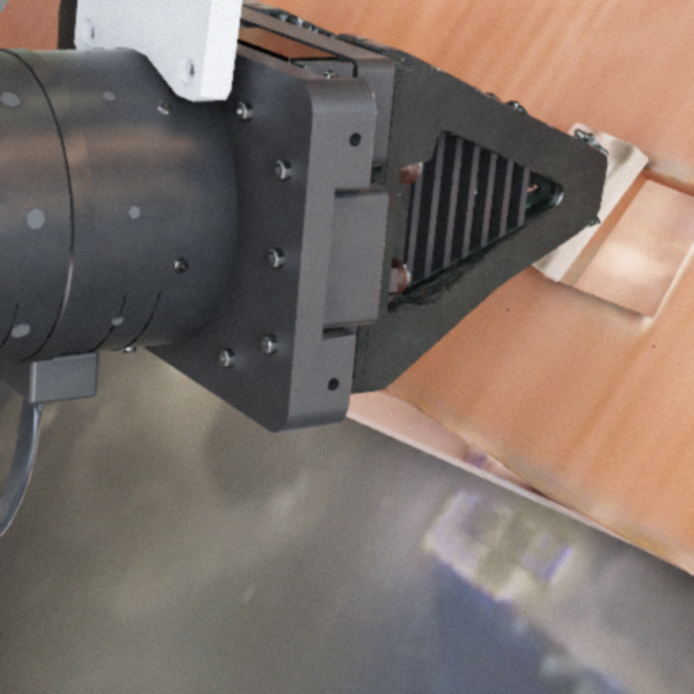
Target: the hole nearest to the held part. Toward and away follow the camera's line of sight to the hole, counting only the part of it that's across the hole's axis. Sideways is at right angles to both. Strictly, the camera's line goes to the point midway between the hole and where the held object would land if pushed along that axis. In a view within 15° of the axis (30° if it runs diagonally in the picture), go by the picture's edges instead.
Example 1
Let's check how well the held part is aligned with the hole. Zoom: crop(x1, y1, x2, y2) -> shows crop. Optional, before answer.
crop(344, 80, 694, 430)
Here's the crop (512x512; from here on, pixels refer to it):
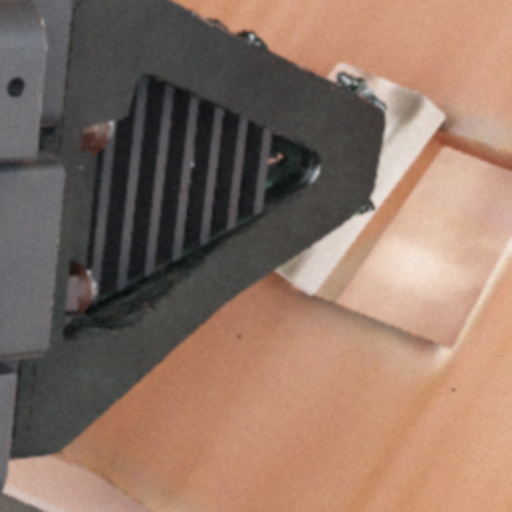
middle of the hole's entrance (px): [422, 226]
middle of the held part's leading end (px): [339, 182]
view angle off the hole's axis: 49 degrees
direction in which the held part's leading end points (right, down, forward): [0.65, 0.45, 0.61]
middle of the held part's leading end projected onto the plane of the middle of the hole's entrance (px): [352, 193]

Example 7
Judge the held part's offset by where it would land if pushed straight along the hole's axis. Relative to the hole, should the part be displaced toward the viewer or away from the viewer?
Toward the viewer

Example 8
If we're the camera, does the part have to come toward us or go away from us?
toward us

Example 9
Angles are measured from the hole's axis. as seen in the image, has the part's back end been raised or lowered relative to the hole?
it's been raised.

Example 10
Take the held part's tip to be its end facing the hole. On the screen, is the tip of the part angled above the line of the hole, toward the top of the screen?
No

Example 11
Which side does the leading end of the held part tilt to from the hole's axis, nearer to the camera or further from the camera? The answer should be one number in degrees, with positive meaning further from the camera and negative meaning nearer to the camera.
1

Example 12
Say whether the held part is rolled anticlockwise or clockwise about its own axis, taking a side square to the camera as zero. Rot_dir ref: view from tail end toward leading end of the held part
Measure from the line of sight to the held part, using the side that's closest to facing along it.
anticlockwise
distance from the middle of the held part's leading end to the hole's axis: 18 mm
